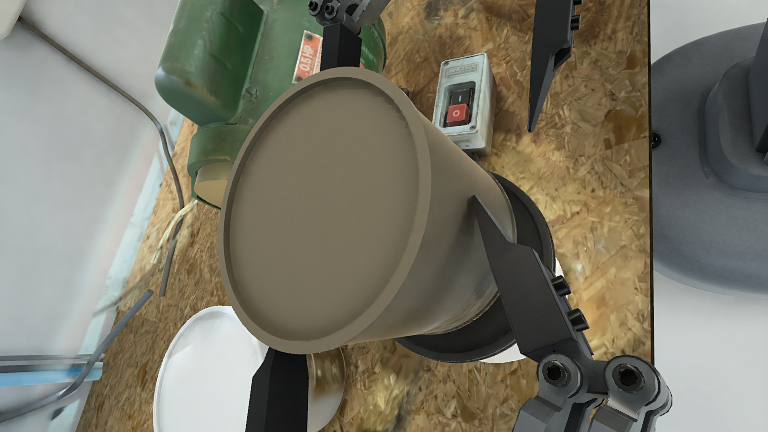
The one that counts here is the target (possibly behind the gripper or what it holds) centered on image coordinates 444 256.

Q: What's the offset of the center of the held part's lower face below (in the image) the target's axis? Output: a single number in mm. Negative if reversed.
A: -7
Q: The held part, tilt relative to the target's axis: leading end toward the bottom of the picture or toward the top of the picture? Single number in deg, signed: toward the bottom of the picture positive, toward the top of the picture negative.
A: -5
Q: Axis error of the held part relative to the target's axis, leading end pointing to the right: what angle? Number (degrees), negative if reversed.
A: 6
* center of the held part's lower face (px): (422,239)
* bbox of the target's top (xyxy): [367, 174, 542, 352]
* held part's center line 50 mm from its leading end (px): (373,223)
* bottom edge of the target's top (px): (450,352)
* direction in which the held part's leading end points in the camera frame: [0.56, 0.20, 0.80]
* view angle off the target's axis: 23 degrees
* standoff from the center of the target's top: 18 mm
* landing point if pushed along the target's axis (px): (433,246)
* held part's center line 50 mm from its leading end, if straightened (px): (381,213)
